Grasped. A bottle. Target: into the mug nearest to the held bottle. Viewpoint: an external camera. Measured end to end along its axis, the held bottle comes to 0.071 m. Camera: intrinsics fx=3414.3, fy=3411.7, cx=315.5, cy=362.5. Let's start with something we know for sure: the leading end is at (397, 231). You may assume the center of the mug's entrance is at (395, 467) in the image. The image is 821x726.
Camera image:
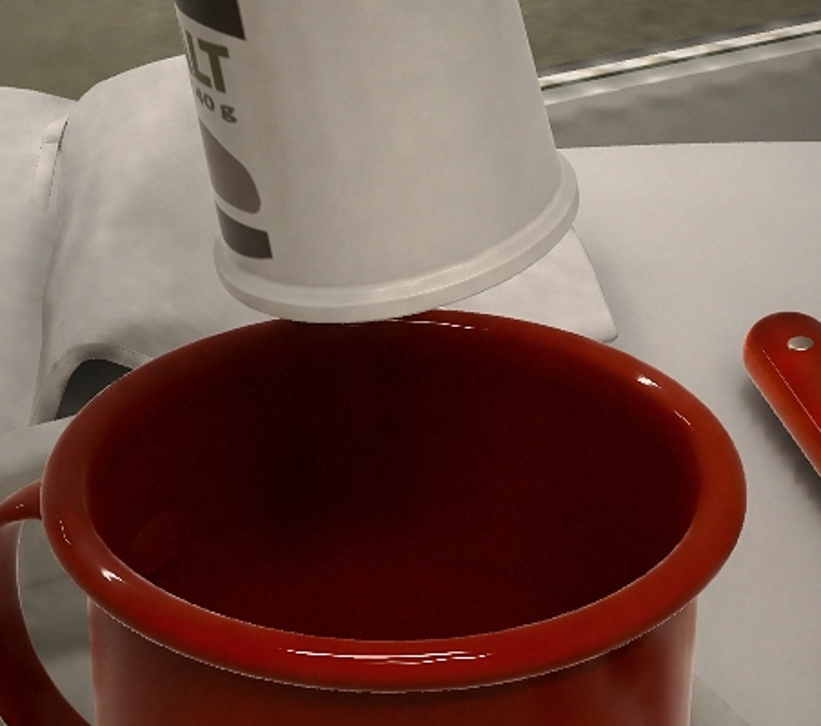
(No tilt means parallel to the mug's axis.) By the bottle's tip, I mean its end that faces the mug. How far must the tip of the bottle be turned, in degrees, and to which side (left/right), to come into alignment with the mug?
10 degrees, left
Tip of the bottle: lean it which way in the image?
Left
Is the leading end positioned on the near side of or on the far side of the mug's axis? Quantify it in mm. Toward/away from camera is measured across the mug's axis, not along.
near side, 5 mm
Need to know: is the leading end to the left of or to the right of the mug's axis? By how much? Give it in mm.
right, 1 mm
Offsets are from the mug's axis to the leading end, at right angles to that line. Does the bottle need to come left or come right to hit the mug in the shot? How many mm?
Left, 1 mm
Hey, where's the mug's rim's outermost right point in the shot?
(710, 459)
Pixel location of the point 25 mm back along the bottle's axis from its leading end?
(355, 49)
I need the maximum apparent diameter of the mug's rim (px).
622 px
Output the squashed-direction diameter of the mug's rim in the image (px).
316 px
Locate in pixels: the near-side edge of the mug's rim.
(399, 639)
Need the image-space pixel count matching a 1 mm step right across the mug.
7.7
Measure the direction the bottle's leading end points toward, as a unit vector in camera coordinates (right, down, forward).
[0.21, 0.86, 0.47]
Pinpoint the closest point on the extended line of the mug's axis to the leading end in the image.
(388, 212)
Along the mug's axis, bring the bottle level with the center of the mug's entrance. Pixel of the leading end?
(404, 488)
